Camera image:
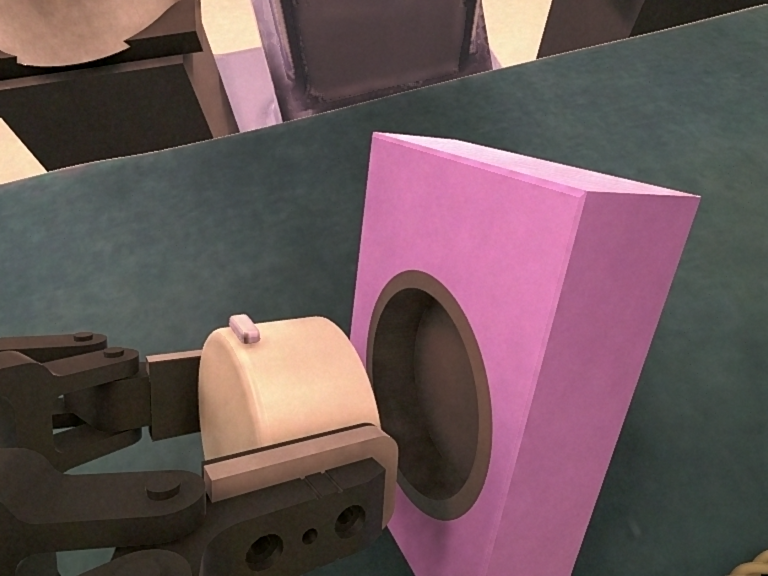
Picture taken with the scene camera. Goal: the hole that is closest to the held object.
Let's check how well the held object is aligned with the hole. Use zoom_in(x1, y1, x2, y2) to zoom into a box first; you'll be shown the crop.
zoom_in(50, 106, 520, 576)
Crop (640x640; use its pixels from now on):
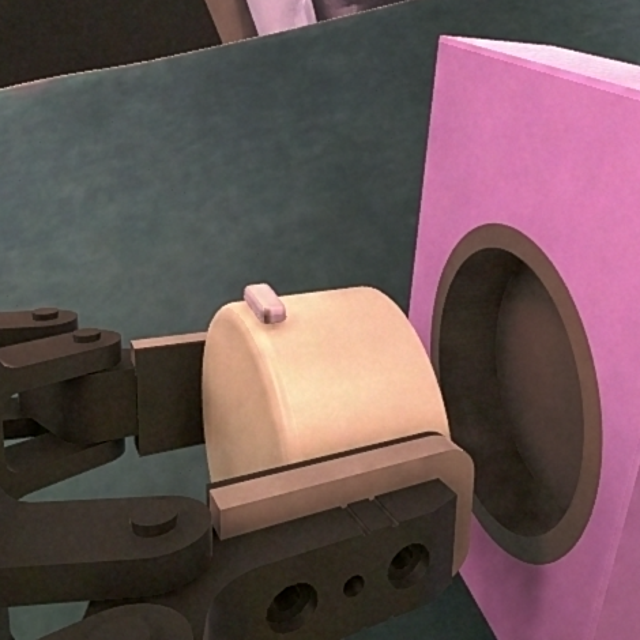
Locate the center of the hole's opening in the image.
[498, 387]
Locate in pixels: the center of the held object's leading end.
[378, 426]
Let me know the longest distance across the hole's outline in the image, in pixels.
293 px
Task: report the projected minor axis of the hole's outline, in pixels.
138 px
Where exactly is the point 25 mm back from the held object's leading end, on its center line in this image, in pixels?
[248, 458]
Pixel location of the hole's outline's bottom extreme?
[523, 536]
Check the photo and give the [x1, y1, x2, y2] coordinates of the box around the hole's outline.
[438, 247, 583, 536]
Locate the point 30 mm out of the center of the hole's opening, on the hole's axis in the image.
[360, 409]
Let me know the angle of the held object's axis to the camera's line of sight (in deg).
66°
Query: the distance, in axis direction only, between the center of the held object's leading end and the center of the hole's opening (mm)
26.2 mm
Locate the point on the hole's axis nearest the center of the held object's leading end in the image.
[379, 406]
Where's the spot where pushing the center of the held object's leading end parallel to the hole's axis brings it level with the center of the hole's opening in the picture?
[497, 406]
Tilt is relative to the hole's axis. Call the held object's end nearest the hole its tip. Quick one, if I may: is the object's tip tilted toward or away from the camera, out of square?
Away
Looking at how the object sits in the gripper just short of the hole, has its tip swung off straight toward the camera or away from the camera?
Its tip has swung 6° away from the camera.
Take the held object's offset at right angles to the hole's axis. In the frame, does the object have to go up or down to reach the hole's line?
It has to go up in the frame.
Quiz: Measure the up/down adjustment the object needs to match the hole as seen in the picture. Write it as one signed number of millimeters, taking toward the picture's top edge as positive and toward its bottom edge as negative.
+3.7 mm
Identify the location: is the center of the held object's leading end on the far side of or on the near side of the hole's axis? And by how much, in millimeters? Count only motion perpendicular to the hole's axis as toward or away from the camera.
Far side, 1.7 mm
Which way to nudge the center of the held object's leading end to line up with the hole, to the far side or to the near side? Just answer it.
Near side
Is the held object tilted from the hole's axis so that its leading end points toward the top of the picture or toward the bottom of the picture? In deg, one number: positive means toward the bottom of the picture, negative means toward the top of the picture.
-4
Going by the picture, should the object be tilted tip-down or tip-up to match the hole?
tip-down
